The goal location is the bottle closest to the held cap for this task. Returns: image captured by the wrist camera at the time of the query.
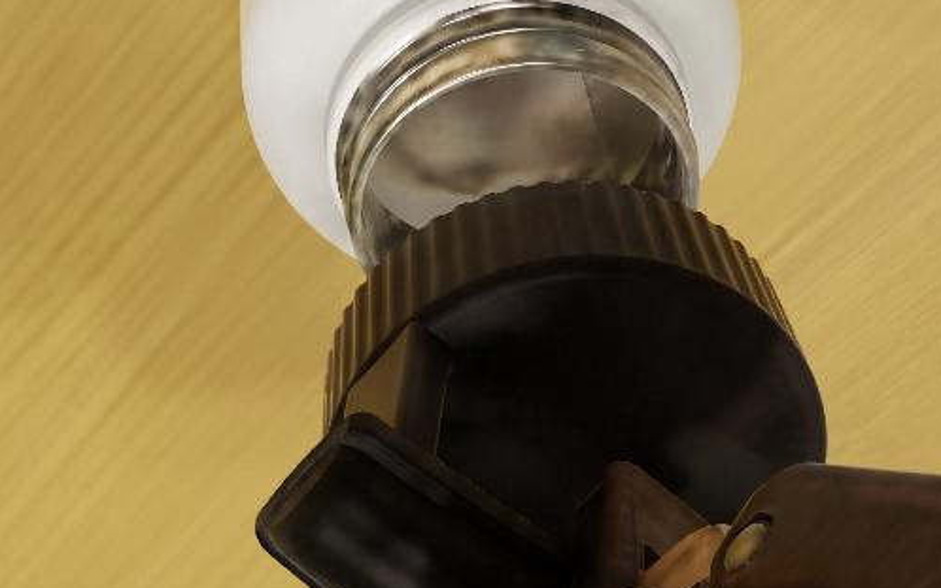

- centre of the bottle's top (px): [526, 216]
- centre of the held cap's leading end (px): [560, 390]
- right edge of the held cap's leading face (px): [789, 343]
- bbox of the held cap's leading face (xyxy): [326, 178, 789, 566]
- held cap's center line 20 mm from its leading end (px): [576, 472]
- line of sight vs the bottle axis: 39°
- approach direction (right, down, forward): [-0.14, -0.72, 0.68]
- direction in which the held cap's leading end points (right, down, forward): [-0.11, -0.59, 0.80]
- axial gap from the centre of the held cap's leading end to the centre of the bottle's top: 41 mm
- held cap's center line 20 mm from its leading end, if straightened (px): [581, 492]
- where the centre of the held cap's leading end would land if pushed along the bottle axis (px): [525, 216]

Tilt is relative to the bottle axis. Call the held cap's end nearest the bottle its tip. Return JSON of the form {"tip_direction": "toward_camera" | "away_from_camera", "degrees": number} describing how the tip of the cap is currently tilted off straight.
{"tip_direction": "away_from_camera", "degrees": 11}

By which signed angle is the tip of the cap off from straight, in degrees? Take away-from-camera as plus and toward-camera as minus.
+11°
